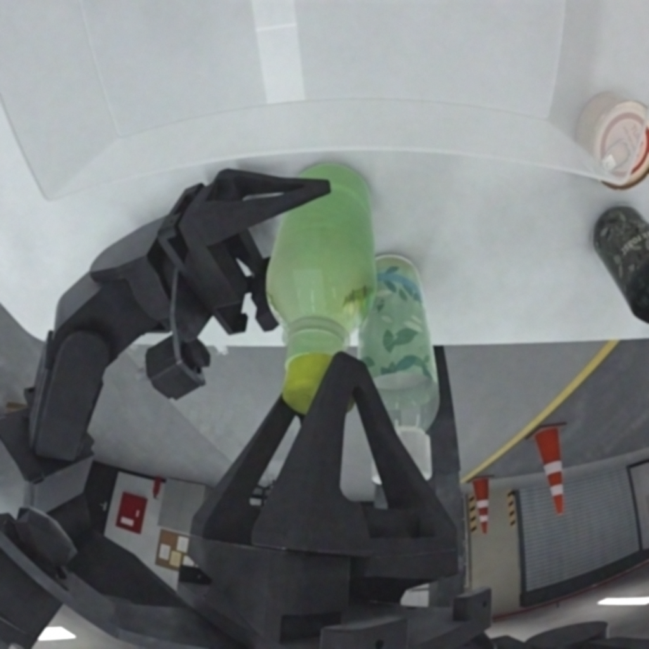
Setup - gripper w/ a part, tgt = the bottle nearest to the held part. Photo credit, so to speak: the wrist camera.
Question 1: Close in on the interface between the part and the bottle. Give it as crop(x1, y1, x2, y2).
crop(260, 300, 390, 430)
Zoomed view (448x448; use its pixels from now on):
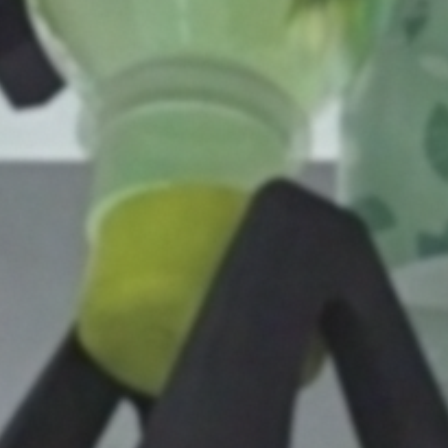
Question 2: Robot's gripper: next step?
Tilt the part's back end 5° to the right and 3° further from the camera, pivoting on its leading end. Shift the part 4.2 mm to the left and 5.6 mm further from the camera. Then slide it straight on.
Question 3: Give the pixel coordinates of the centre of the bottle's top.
(184, 238)
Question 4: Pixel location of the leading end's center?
(216, 258)
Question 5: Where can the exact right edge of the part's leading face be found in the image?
(338, 276)
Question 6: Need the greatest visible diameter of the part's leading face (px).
246 px
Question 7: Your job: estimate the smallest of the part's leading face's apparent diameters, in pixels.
133 px
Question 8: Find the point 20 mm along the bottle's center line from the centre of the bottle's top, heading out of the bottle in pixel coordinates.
(171, 379)
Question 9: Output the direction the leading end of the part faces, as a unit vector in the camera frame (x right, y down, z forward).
[0.14, -0.74, 0.66]
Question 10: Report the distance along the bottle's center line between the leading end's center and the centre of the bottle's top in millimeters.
5.8 mm
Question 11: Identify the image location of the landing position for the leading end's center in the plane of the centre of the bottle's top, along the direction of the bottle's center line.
(219, 218)
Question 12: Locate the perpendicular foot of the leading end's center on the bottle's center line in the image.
(180, 277)
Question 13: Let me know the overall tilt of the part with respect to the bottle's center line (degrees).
6°
